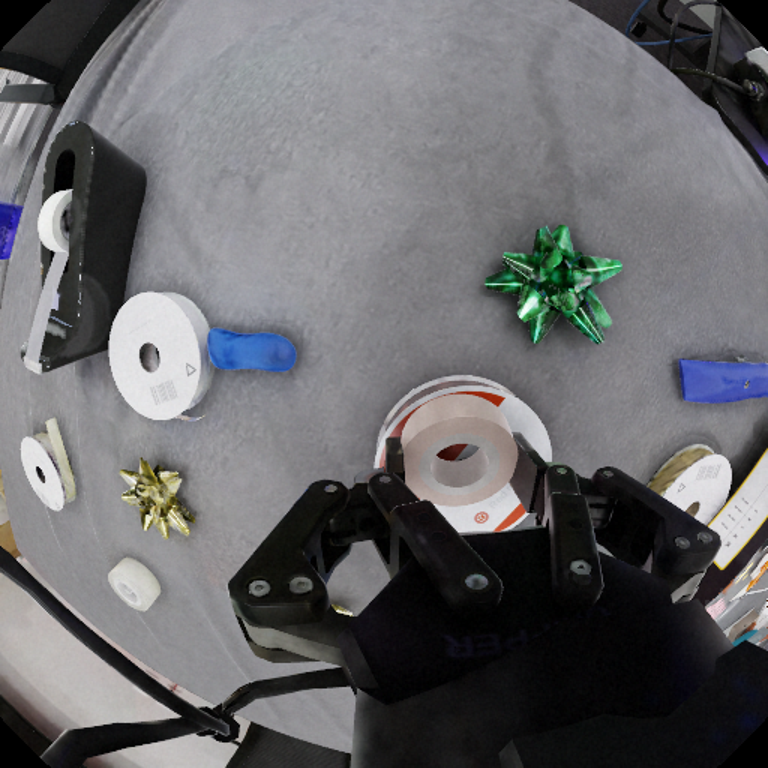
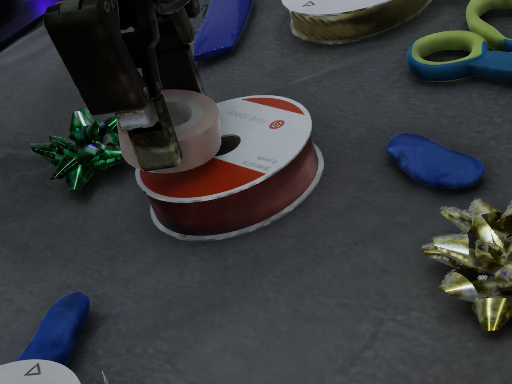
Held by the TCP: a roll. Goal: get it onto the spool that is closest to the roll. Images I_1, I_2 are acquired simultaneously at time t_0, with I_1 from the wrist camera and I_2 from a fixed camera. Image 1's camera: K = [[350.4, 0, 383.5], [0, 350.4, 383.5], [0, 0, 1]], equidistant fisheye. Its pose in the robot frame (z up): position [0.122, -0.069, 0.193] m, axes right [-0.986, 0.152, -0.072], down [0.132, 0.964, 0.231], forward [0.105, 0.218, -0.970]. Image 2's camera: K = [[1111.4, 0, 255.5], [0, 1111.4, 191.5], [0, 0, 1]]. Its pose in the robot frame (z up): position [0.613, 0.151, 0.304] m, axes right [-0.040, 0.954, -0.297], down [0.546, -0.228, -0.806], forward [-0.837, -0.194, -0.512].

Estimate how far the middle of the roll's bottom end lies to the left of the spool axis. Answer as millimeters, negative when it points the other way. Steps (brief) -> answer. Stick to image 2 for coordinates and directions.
Leading end at [171, 145], spool at [222, 144]
Gap along the axis ≈ 9.4 mm
Pushed straight on, it lands at [177, 160]
Its miss has a component of 47.7 px to the left
Scale that way ≈ 1.87 px/mm
Offset = 47.7 / 1.87 = 25.5 mm
Answer: 25.5

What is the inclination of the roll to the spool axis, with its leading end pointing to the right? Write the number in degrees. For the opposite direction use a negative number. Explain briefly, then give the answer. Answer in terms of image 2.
Leading end at [171, 145]
10 mm back along its center line: [169, 129]
If it were straight, that would be at [164, 129]
The difference has a component of 4.3 px to the right
At about 1.91 px/mm, that's 4.3 / 1.91 = 2.3 mm
Its rear end leans asin(2.3 / 10) = 13° that way, so its leading end points to the left
Answer: -13

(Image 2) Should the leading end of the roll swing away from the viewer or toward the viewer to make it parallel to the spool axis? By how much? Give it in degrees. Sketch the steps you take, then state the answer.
If it were straight, the roll would be seen about 63° from end-on
It's seen about 58° from end-on
Its rear end leans 63 - 58 = 5° toward the viewer, so its leading end points away from the viewer
Answer: Toward, 5°

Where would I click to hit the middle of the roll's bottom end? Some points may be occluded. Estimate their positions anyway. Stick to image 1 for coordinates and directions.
[455, 440]

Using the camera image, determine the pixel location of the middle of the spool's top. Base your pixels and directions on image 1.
[465, 475]

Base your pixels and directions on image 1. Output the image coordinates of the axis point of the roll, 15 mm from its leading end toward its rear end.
[459, 460]

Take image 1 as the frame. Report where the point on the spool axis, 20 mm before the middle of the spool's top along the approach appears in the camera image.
[471, 494]

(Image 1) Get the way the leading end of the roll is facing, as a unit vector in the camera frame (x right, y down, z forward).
[0.07, -0.47, 0.88]

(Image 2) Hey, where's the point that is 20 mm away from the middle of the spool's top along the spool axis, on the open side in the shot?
[210, 113]

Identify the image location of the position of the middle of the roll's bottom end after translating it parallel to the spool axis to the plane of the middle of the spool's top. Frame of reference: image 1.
[453, 433]
